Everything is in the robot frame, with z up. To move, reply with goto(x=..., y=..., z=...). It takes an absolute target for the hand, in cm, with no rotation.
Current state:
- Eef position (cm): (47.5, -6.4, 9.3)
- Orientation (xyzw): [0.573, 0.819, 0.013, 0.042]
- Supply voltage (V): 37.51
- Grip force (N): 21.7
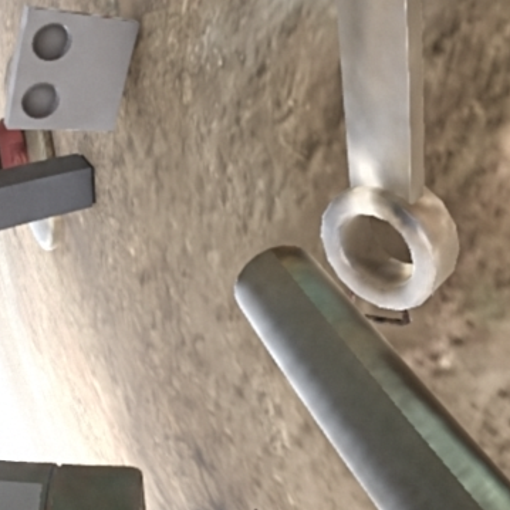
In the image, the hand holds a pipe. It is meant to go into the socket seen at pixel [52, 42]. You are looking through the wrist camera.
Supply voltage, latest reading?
37.51 V
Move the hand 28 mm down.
goto(x=47.5, y=-6.4, z=6.5)
